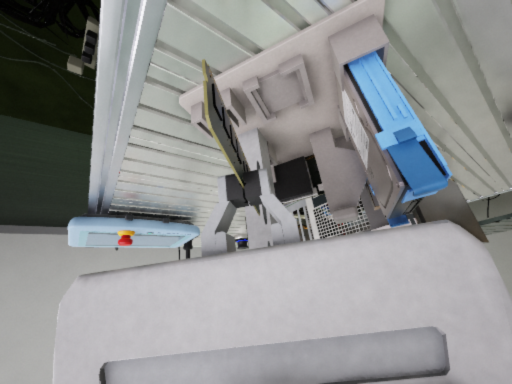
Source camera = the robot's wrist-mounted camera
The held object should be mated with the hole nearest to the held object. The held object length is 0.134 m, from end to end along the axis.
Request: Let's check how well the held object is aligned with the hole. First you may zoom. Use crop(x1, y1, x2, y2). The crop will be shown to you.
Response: crop(130, 130, 310, 310)
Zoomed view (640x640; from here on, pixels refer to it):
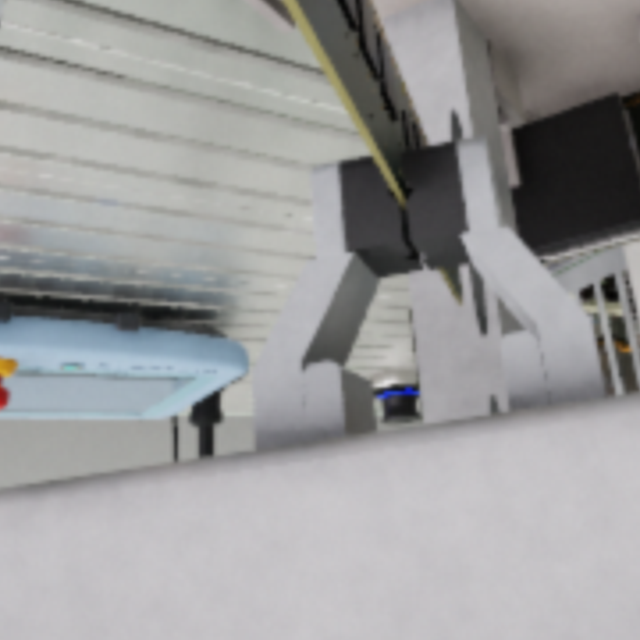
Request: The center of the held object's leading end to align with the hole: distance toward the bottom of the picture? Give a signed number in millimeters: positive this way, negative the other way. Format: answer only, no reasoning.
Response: -3.9
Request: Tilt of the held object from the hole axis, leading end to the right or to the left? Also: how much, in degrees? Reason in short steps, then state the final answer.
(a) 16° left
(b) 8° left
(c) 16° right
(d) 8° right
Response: Leading end at [454, 250]
50 mm back along its center line: [419, 175]
If it were straight, that would be at [355, 181]
The difference has a component of 61.1 px to the right
At about 4.41 px/mm, that's 61.1 / 4.41 = 13.9 mm
Its back end leans asin(13.9 / 50) = 16° that way, so its leading end points to the left
Final answer: a
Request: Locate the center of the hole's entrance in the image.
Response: [477, 286]
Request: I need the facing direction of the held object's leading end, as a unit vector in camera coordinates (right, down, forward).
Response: [0.15, 0.34, 0.93]
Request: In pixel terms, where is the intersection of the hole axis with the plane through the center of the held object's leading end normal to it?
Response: [409, 243]
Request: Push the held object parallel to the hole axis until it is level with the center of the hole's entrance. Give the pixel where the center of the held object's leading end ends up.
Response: [517, 294]
